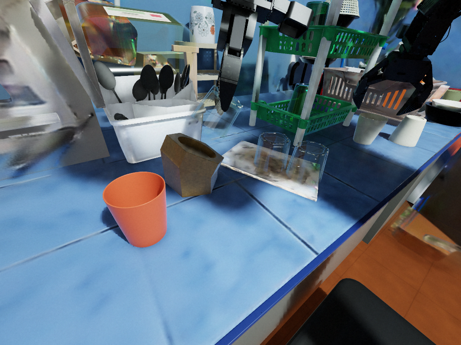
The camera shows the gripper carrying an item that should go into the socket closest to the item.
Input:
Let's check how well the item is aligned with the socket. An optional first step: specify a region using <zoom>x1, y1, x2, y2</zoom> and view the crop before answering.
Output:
<zoom>180, 90, 280, 190</zoom>
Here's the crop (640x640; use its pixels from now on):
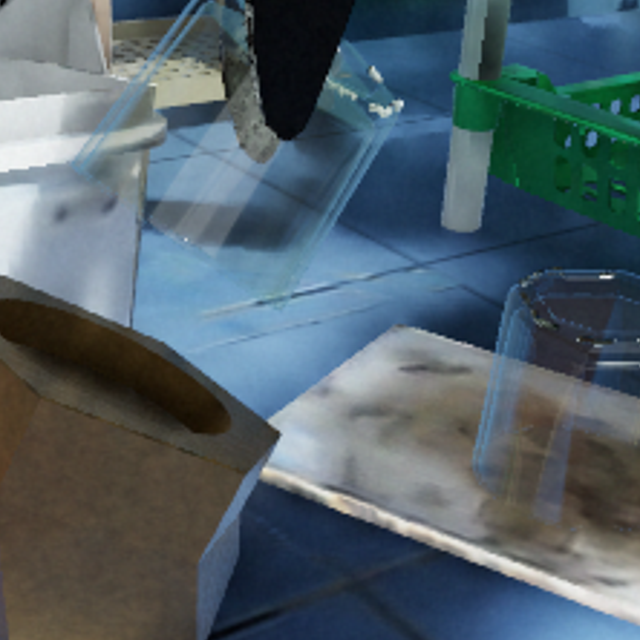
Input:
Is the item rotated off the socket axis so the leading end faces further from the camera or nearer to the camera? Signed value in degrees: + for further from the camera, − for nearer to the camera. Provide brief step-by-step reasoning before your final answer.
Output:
If it were straight, the item would be seen about 81° from end-on
It's seen about 92° from end-on
Its back end leans 92 - 81 = 11° further from the camera, so its leading end points nearer to the camera
Answer: -11
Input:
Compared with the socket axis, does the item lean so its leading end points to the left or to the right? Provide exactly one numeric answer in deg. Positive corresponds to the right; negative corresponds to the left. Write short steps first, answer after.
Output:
Leading end at (177,240)
30 mm back along its center line: (234,154)
If it were straight, that would be at (223,147)
The difference has a component of 13.1 px to the right
At about 3.51 px/mm, that's 13.1 / 3.51 = 3.7 mm
Its back end leans asin(3.7 / 30) = 7° that way, so its leading end points to the left
Answer: -7
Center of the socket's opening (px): (113,365)
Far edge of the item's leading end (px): (173,242)
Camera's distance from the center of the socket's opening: 36.9 cm
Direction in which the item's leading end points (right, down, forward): [-0.57, 0.82, 0.09]
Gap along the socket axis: 39.1 mm
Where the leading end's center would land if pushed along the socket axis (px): (121,355)
